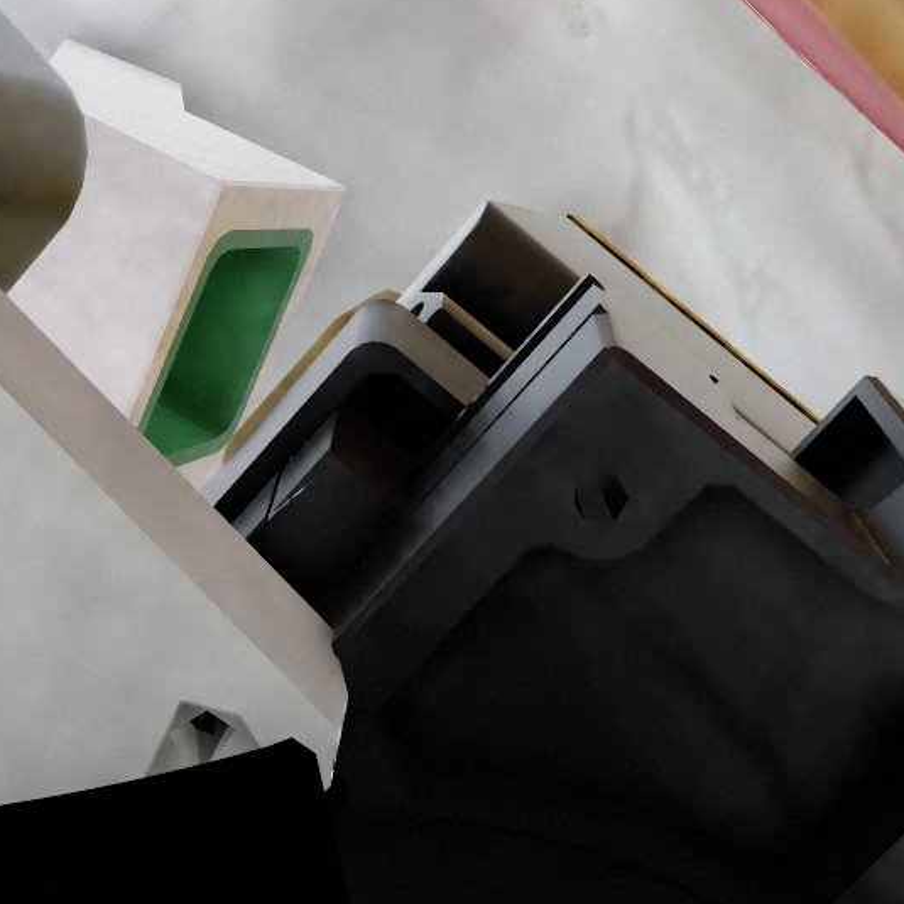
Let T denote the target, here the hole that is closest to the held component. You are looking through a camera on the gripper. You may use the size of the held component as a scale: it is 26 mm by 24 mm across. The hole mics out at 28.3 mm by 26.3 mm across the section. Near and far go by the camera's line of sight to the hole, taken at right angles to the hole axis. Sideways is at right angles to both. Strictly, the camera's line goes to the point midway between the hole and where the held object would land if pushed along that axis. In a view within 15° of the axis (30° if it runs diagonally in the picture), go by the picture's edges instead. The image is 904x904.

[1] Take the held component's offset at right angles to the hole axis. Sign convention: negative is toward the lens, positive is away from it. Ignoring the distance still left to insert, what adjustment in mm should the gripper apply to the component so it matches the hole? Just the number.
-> 2.4
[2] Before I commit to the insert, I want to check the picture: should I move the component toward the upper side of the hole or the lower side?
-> Move it toward the lower side in the picture.
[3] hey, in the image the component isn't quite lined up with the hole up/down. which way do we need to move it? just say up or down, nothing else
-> down
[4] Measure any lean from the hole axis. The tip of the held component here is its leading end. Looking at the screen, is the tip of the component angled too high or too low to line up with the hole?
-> Too high
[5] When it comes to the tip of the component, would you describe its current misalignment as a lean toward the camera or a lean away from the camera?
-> Toward
